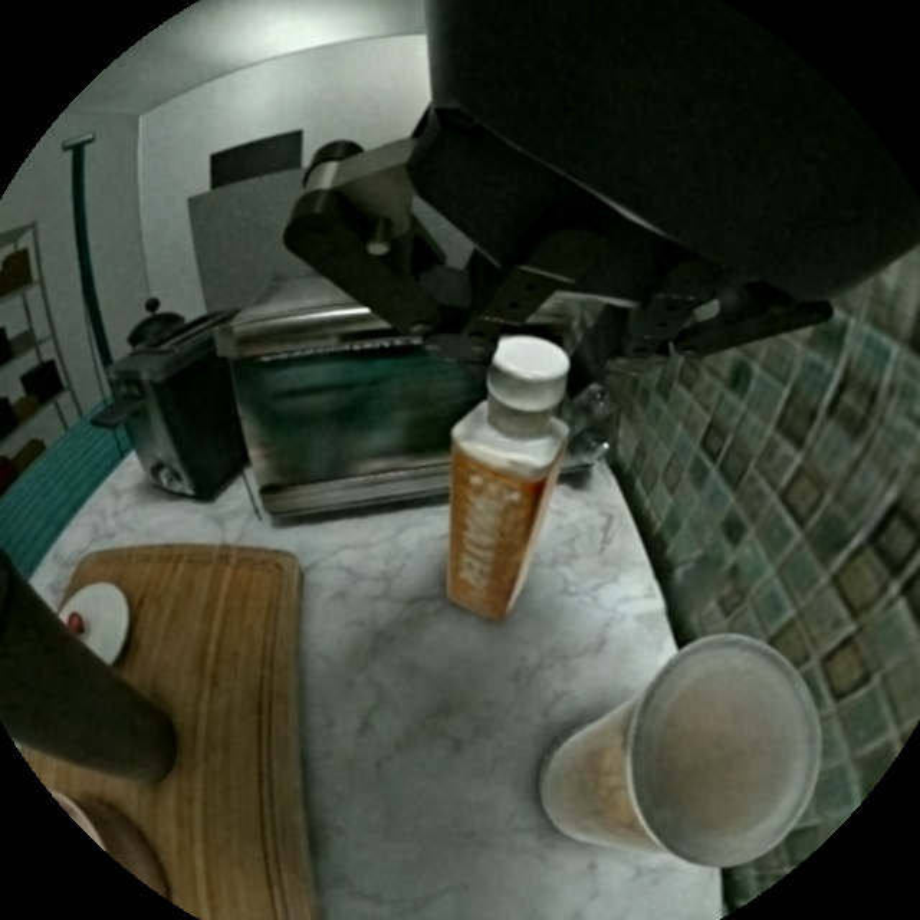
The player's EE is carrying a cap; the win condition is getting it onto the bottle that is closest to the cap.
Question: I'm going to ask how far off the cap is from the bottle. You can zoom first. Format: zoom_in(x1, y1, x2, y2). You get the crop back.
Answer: zoom_in(460, 300, 610, 450)
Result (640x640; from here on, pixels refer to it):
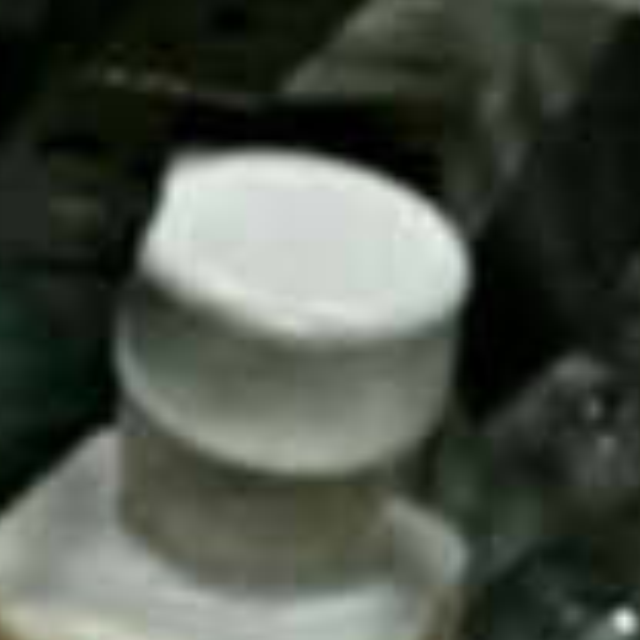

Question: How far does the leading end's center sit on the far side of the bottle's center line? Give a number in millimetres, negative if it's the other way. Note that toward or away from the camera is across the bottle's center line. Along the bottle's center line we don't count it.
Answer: -1.9

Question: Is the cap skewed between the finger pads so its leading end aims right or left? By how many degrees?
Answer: 0 degrees

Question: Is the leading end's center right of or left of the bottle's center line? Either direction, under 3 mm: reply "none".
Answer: none

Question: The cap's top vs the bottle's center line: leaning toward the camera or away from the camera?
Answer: toward
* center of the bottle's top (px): [264, 398]
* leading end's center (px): [281, 371]
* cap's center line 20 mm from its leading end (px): [302, 237]
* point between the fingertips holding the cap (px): [280, 323]
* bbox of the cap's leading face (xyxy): [116, 280, 442, 478]
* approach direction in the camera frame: [-0.05, 0.80, 0.60]
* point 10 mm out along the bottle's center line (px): [274, 328]
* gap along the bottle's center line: 5.1 mm
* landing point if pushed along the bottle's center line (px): [275, 406]
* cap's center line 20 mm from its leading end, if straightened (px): [302, 224]
